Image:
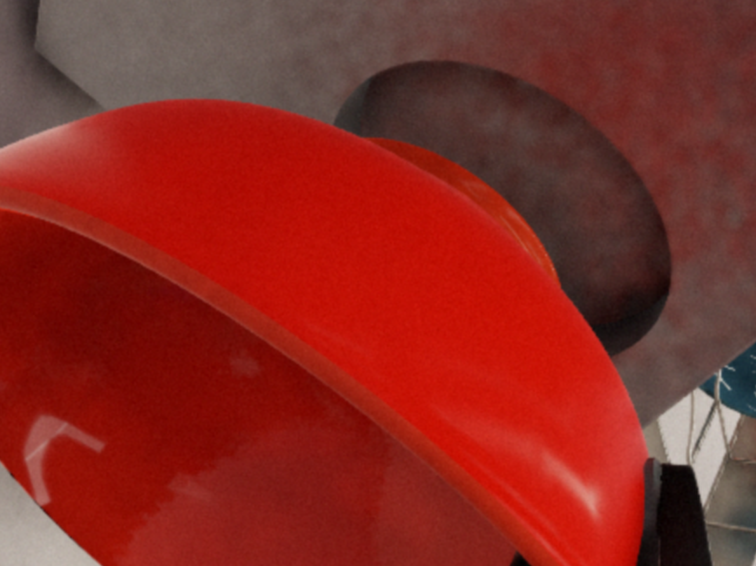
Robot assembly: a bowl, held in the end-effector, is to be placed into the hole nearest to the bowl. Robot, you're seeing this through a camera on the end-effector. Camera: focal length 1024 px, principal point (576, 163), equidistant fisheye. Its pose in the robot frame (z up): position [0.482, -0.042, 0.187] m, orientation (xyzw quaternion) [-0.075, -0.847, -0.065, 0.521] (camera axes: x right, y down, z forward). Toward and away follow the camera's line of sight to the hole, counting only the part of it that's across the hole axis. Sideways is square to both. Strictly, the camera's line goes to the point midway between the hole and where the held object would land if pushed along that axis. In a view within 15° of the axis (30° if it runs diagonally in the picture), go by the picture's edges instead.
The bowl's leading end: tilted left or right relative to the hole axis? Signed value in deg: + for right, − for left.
-0.3

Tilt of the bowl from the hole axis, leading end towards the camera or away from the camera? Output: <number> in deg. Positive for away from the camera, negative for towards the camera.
-0.1

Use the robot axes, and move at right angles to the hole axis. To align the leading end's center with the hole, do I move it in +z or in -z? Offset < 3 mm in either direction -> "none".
+z

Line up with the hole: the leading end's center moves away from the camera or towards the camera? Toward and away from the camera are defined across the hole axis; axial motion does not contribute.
Towards

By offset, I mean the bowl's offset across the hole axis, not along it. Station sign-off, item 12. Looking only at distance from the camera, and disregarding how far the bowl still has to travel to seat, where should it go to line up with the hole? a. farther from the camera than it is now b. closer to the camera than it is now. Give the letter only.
b

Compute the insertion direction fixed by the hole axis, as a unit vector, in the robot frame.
[-0.92, -0.40, 0.00]

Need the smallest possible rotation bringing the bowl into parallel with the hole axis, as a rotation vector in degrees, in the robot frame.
[0, 0, 0]
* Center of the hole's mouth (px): (489, 227)
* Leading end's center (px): (424, 262)
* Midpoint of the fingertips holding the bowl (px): (634, 543)
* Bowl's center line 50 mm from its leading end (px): (248, 499)
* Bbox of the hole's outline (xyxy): [329, 60, 670, 364]
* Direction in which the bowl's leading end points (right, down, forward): [0.38, -0.57, 0.73]
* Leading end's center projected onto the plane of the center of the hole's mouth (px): (451, 226)
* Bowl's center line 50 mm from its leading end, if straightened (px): (246, 498)
